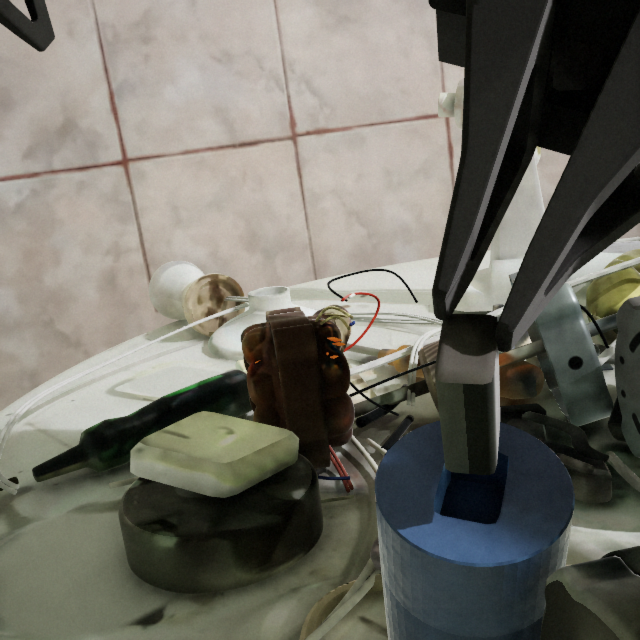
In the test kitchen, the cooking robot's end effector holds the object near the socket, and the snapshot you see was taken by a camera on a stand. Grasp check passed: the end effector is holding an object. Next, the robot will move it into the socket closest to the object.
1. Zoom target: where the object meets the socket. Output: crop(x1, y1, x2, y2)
crop(260, 280, 580, 600)
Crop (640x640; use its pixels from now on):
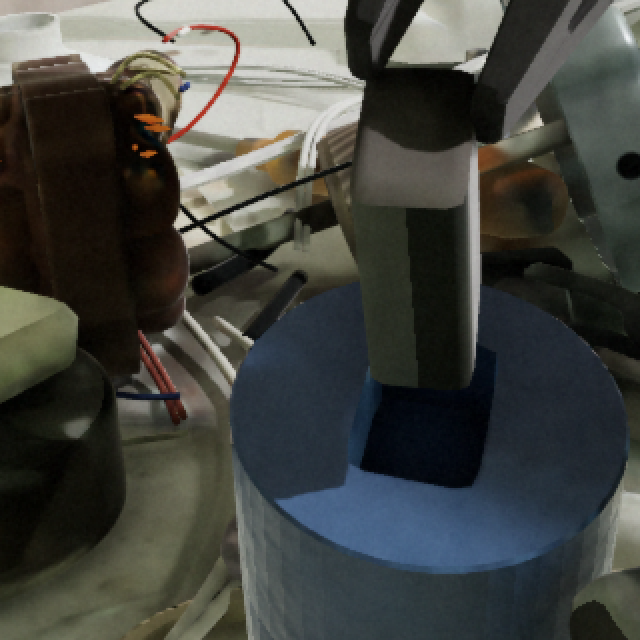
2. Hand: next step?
Tilt the object's tail end 3° to the right and 9° away from the viewer, pivoting on its leading end. Roll it 5° clockwise, as seen from its tail end. Then guide it straight in.
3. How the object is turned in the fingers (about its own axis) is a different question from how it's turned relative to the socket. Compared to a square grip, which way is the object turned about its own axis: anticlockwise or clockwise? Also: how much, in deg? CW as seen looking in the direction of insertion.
anticlockwise, 16°
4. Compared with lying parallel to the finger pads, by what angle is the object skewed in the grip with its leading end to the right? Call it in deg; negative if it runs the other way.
11
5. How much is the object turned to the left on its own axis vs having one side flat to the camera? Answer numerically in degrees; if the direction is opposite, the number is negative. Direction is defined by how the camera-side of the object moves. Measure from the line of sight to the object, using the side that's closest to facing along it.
8
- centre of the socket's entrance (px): (424, 405)
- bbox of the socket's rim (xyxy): [340, 328, 501, 493]
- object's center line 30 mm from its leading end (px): (416, 166)
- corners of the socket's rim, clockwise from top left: (379, 328), (501, 348), (475, 493), (340, 466)
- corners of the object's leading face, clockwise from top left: (384, 254), (482, 260), (472, 398), (367, 389)
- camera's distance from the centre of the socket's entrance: 20.6 cm
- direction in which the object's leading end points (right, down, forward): [0.18, 0.72, 0.67]
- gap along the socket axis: 15.9 mm
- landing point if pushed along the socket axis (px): (423, 407)
